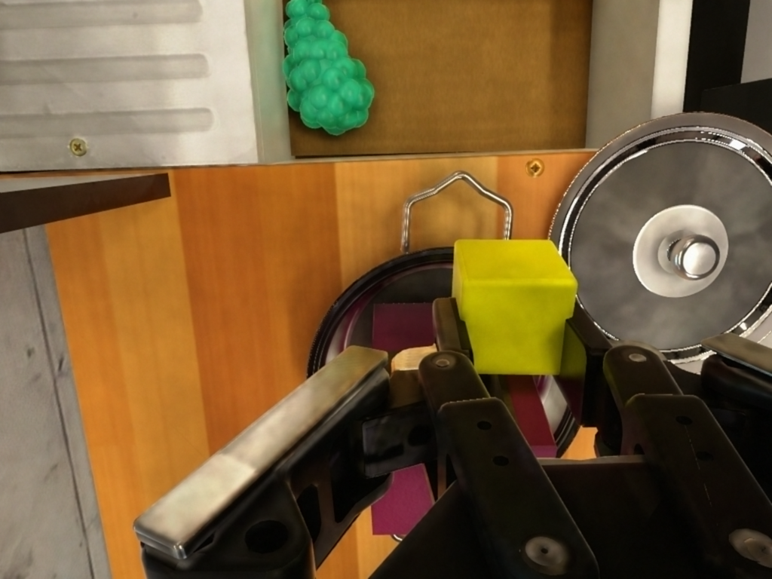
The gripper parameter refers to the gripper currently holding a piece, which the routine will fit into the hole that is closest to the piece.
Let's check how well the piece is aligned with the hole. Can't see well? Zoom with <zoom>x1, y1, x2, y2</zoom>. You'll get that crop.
<zoom>310, 160, 680, 530</zoom>
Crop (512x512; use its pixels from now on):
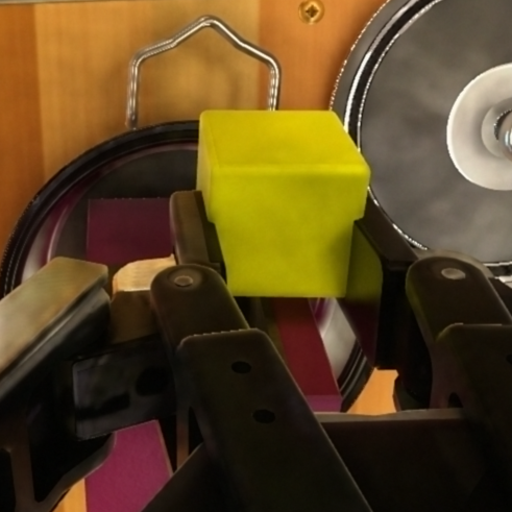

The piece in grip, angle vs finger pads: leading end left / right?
Left

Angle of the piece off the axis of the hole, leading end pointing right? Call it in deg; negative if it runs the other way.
0

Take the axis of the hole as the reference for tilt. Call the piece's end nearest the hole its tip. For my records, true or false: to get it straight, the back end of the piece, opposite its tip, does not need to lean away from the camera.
True

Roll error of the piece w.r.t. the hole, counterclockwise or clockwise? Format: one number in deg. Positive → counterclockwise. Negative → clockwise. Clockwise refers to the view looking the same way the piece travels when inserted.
-1

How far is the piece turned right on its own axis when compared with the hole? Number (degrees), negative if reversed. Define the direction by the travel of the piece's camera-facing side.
-1

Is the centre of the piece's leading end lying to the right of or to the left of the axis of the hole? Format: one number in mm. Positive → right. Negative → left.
+15

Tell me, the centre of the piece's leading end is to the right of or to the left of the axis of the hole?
Right

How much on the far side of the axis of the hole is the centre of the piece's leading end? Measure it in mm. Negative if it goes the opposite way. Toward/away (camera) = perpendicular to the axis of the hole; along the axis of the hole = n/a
+10

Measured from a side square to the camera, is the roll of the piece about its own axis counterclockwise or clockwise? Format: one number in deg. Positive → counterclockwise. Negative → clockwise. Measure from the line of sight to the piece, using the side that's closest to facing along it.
+12

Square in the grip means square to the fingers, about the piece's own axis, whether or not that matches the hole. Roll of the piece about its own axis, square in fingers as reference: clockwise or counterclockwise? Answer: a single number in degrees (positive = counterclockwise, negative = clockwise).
-1

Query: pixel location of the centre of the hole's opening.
(189, 315)

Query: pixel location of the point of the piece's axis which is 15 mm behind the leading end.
(272, 198)

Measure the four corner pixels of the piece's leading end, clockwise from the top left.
(194, 225), (320, 226), (352, 301), (204, 299)

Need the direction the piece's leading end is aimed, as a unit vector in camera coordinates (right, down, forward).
[0.01, 0.90, 0.45]

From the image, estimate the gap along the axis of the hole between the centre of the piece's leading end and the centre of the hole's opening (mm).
9

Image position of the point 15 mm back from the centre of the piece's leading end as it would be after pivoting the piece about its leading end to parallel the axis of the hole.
(272, 201)

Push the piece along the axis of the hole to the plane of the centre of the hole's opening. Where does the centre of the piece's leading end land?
(263, 293)
